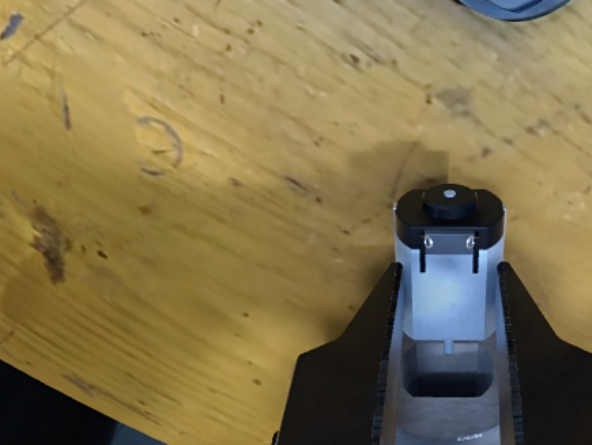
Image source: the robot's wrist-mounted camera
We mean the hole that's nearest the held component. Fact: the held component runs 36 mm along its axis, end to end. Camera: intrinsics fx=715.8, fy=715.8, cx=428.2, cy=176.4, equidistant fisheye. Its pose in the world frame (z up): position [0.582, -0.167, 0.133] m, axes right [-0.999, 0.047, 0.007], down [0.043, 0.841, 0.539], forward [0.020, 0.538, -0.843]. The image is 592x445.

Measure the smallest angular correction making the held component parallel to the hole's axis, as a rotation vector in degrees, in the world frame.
[-7, 0, 1]
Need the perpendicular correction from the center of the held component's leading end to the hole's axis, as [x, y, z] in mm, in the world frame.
[0.3, 0.0, -3.1]
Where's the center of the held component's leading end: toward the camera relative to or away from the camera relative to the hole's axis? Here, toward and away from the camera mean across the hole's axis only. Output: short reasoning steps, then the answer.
Leading end at x=448, y=351, hole at x=446, y=369
Gap along the axis ≈ 8.9 mm
Pushed straight in, it lands at x=448, y=380
Its miss has a component of 10.6 px toward the camera
Scale that way ≈ 3.46 px/mm
Offset = 10.6 / 3.46 = 3.1 mm
Answer: Toward
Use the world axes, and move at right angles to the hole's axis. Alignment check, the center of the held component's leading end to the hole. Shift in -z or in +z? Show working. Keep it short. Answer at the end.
Move right ≈ -0.4 mm, along [-1.00, 0.02, 0.02]
Move away from the camera ≈ 3.1 mm, along [-0.02, 0.00, -1.00]
z: -0.4 × 0.02 + 3.1 × -1.0 = -3.1 mm
Answer: -z
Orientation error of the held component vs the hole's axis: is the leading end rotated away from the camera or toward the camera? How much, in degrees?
Toward, 7 deg
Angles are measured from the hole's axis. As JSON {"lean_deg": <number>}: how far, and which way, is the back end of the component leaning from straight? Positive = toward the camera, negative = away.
{"lean_deg": -7}
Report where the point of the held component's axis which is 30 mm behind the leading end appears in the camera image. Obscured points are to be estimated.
x=449, y=223
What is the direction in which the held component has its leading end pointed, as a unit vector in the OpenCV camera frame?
[0.01, 0.90, 0.43]
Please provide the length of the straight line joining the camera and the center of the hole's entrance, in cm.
15.6 cm
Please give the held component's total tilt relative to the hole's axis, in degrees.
7 deg
